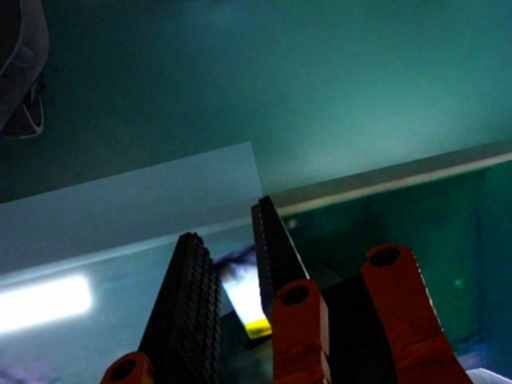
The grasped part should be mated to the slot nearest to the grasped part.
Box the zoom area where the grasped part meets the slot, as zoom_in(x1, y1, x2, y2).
zoom_in(190, 234, 340, 384)
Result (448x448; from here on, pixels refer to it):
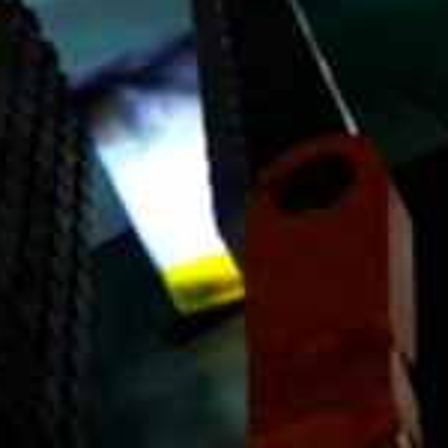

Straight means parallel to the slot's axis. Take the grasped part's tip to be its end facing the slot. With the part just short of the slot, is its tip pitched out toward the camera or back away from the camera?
Out toward the camera

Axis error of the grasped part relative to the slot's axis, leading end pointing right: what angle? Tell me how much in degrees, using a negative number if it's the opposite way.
1

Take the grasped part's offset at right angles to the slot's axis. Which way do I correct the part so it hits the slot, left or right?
left

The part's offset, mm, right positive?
2.5 mm

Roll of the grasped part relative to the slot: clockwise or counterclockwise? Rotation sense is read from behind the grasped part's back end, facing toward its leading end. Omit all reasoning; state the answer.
clockwise

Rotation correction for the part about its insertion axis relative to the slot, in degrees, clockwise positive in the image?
-30

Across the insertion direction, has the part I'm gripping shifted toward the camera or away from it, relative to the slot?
It has shifted toward the camera.

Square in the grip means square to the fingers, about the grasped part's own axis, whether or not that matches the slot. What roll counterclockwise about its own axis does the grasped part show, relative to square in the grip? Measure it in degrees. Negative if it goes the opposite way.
-14
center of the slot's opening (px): (241,298)
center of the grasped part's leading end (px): (260,289)
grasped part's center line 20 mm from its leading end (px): (189,145)
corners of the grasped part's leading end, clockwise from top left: (188,299), (342,255), (337,277), (178,321)
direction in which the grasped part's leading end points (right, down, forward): [0.43, 0.89, 0.18]
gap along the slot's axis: 1.2 mm
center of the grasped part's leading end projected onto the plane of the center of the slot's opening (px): (264,296)
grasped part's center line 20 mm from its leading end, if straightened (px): (194,148)
